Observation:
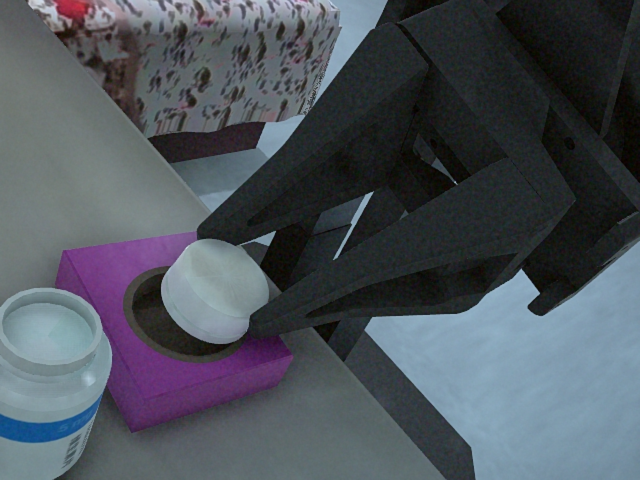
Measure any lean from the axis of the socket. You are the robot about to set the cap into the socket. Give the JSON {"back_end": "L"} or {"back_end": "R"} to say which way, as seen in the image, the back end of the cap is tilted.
{"back_end": "R"}

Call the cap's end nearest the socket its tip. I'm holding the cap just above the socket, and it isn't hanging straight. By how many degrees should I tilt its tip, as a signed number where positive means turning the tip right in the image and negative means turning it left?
12°

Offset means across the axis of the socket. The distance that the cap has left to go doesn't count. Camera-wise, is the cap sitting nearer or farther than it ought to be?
farther

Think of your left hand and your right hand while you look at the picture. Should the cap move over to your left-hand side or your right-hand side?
It should move over to the left-hand side.

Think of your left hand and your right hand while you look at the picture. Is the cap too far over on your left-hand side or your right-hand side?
It's too far over on the right-hand side.
